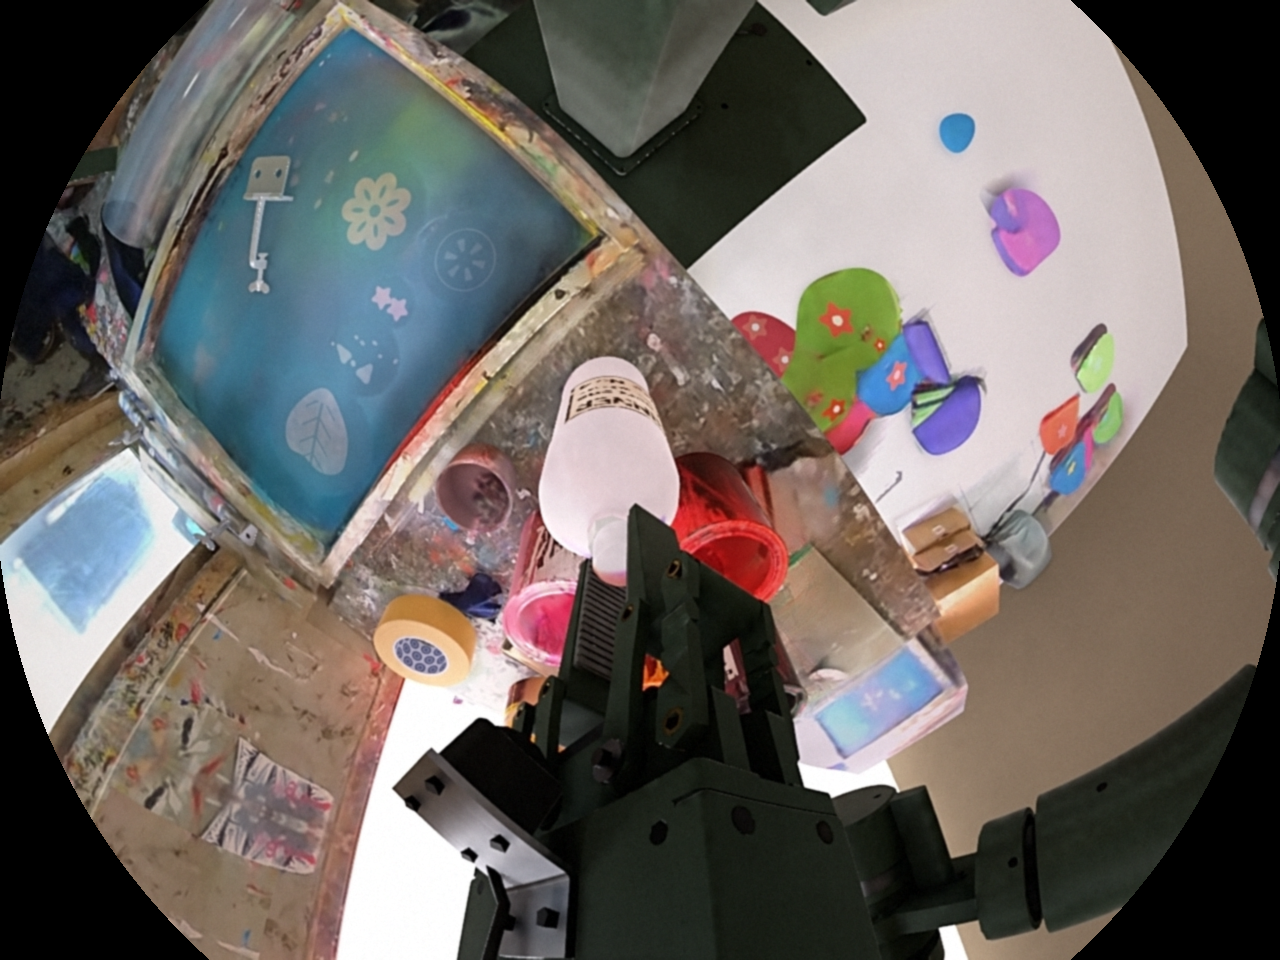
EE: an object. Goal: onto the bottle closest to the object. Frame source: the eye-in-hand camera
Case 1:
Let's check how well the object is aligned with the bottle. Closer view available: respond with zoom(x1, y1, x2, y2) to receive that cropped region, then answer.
zoom(560, 490, 680, 610)
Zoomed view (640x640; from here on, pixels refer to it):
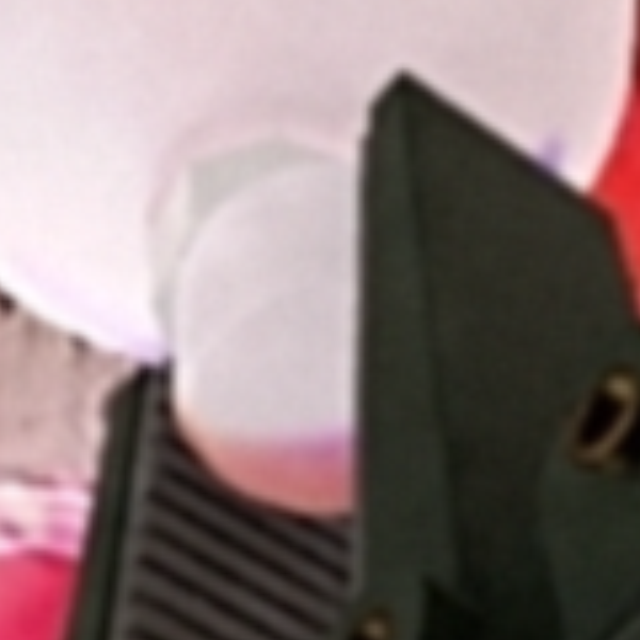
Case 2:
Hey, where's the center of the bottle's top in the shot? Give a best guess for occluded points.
(275, 312)
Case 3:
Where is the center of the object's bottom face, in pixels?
(337, 290)
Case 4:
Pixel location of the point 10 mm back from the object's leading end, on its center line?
(340, 357)
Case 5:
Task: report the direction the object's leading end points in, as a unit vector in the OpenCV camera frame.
[-0.06, -0.44, 0.90]
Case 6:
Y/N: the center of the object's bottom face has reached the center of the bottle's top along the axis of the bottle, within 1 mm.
No
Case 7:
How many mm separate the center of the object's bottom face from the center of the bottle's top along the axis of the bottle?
5.6 mm
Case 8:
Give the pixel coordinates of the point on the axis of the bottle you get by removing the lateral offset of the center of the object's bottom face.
(278, 350)
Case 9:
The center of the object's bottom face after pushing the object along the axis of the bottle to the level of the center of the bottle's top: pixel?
(333, 253)
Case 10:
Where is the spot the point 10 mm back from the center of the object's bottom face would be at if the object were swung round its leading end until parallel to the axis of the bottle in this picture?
(344, 359)
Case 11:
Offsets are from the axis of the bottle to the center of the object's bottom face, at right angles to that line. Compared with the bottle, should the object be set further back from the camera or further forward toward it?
Further back
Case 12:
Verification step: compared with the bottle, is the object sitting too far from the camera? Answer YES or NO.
NO
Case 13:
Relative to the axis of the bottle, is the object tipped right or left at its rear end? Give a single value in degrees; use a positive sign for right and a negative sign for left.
-1.7
